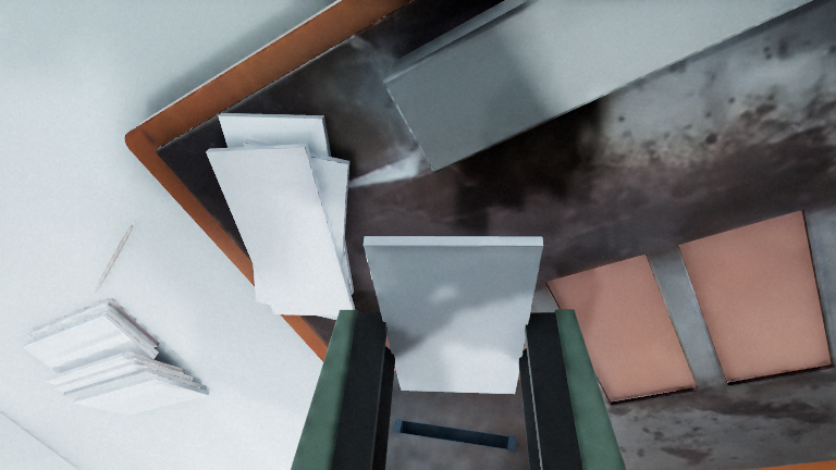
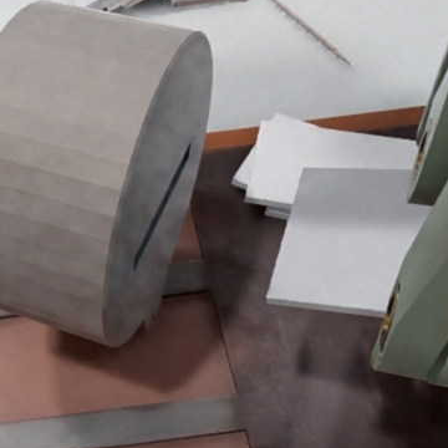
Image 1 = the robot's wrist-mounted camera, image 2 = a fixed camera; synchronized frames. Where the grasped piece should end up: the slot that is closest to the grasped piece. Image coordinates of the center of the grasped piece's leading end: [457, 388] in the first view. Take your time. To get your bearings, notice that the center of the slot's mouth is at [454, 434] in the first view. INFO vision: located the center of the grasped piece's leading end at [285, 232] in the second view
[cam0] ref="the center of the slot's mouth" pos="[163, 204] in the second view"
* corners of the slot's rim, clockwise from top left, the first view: [402, 420], [509, 436], [508, 449], [399, 432]
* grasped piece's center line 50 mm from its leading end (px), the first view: [454, 306]
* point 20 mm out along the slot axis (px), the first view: [456, 399]
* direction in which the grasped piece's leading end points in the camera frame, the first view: [0.07, 0.62, 0.78]
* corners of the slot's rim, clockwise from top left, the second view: [190, 141], [189, 156], [133, 272], [133, 258]
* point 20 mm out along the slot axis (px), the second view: [248, 227]
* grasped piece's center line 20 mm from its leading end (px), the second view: [386, 239]
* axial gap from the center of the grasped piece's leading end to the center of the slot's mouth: 28 mm
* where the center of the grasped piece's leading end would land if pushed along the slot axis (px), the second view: [163, 199]
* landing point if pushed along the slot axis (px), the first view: [453, 439]

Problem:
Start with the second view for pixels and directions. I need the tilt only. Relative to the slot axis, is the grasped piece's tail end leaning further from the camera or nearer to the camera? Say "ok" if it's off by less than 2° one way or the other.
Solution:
nearer

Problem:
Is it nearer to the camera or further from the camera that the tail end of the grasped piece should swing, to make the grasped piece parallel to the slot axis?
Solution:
further

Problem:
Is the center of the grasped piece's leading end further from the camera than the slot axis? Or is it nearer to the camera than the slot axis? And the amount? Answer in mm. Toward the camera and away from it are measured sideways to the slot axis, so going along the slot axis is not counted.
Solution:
nearer, 1 mm

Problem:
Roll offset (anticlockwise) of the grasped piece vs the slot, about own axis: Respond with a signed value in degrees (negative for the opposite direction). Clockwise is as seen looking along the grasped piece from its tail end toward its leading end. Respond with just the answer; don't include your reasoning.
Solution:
6

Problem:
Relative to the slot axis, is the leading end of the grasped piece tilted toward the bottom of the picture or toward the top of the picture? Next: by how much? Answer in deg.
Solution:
down, 11°

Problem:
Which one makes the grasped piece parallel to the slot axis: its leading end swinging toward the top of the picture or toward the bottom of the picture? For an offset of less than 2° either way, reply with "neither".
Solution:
up

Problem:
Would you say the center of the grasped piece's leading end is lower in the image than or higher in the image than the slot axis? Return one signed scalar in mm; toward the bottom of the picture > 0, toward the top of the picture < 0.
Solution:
-1
